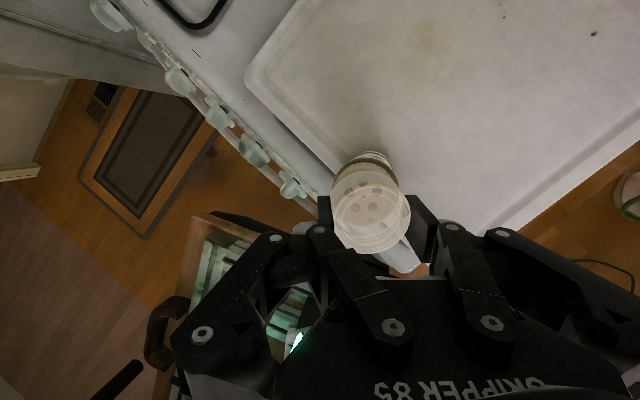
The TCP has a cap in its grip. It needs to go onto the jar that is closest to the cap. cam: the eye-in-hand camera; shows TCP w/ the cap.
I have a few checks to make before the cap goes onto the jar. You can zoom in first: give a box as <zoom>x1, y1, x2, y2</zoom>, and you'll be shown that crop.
<zoom>290, 120, 410, 240</zoom>
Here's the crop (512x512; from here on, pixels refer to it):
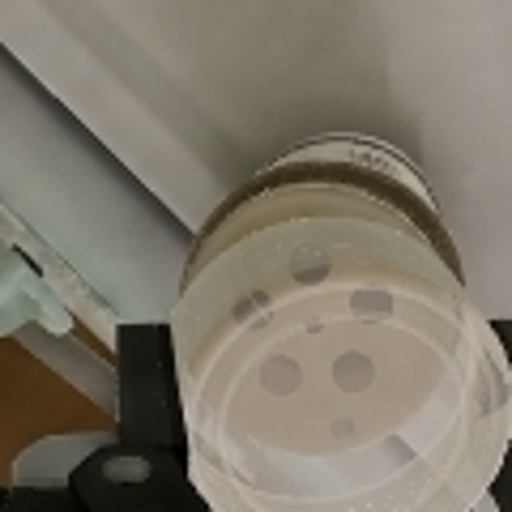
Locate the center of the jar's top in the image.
(313, 325)
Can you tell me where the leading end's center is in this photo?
(317, 366)
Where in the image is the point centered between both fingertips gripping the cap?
(318, 376)
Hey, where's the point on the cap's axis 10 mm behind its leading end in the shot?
(331, 400)
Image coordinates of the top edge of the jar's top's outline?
(318, 186)
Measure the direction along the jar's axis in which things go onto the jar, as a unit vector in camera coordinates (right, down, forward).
[0.19, -0.22, 0.96]
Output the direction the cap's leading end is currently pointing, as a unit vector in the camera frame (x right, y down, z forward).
[-0.04, -0.42, 0.91]
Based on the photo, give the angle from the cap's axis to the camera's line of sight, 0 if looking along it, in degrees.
28°
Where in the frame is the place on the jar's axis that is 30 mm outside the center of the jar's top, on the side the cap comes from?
(301, 377)
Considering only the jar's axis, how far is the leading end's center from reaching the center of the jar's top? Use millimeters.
Hard to tell when looking along the axis: probably 0 to 17 mm. A look from the side would help.
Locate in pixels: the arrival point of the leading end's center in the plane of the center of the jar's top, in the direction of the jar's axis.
(320, 354)
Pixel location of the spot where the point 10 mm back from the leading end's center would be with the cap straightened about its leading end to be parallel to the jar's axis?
(314, 385)
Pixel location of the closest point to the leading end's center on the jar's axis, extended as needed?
(310, 336)
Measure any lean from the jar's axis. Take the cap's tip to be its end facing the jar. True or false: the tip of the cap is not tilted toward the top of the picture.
False
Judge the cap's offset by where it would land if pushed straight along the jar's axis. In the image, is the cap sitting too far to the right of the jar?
Yes
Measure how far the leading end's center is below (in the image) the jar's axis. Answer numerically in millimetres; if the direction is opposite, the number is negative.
4.2
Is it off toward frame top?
No
